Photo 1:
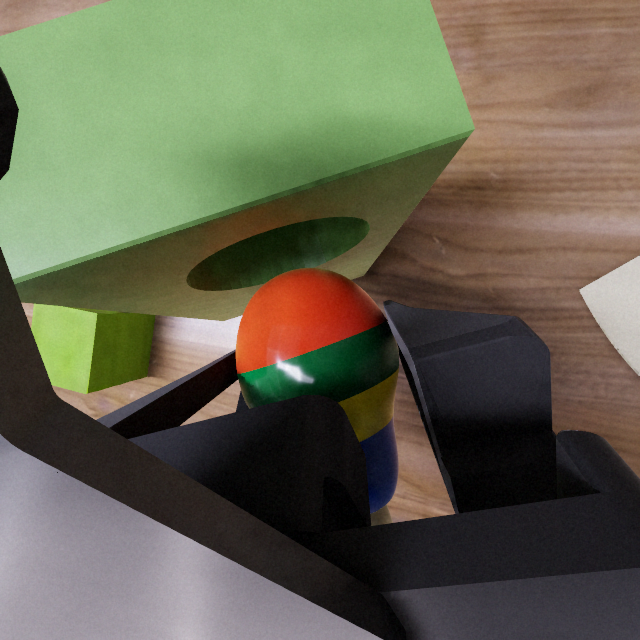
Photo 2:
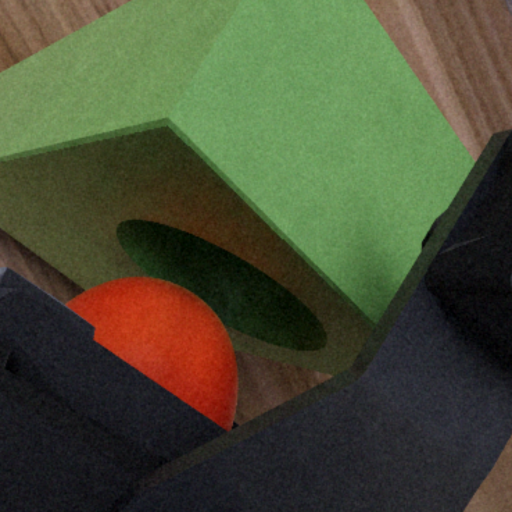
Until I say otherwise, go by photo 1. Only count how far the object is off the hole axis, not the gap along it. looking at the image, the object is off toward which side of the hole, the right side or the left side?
the right side

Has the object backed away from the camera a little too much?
Yes

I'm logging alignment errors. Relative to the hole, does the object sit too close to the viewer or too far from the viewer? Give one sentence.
It sits too far from the viewer.

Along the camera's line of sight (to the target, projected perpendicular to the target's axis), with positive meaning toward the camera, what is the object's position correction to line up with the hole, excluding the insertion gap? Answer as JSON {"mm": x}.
{"mm": 13.0}
